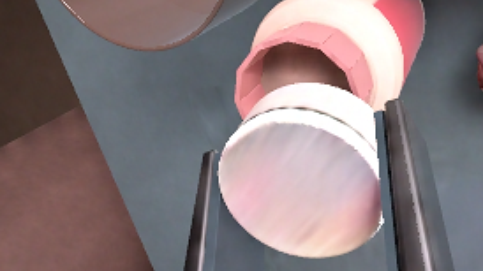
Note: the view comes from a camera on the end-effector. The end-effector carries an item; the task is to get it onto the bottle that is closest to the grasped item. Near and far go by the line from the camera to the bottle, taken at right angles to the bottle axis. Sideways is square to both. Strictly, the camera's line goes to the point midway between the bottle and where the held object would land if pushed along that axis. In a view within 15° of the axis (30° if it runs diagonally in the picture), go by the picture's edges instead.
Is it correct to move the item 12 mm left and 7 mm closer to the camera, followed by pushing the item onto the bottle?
No. Tilt the item's tail end 6 degrees left, pivoting on its leading end. Then make that move, and slide it straight on.
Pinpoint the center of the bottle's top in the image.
(295, 102)
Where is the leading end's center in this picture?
(316, 152)
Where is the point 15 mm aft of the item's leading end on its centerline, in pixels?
(303, 185)
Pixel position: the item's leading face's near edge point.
(361, 97)
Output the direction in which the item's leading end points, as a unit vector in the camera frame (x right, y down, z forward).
[0.23, -0.52, 0.82]
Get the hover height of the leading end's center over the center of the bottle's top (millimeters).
3 mm
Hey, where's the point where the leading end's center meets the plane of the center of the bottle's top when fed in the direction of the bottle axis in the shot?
(319, 147)
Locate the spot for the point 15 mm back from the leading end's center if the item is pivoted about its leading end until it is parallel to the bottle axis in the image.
(297, 181)
